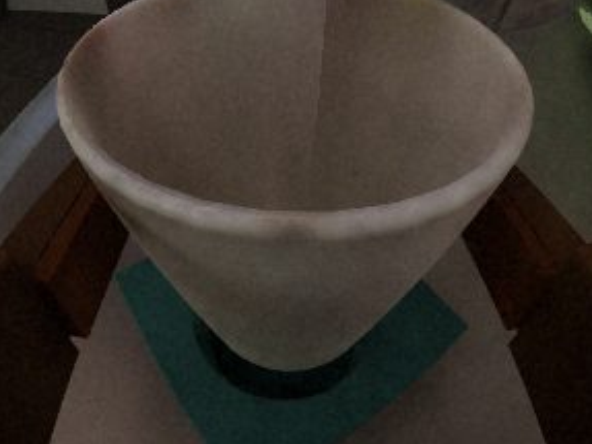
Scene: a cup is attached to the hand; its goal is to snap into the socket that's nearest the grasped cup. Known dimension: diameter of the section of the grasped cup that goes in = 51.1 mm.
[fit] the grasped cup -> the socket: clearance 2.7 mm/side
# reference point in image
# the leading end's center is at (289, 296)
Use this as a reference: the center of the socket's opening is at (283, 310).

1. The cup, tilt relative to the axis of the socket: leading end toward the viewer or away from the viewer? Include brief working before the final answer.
If it were straight, the cup would be seen about 19° from end-on
It's seen about 25° from end-on
Its tail end leans 25 - 19 = 6° away from the viewer, so its leading end points toward the viewer
Final answer: Toward
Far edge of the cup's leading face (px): (290, 231)
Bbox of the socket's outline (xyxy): [192, 232, 374, 399]
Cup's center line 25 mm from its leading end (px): (290, 249)
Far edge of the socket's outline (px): (285, 231)
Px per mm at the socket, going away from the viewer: 3.0
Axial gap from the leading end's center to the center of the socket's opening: 14.1 mm
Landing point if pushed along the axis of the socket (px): (288, 310)
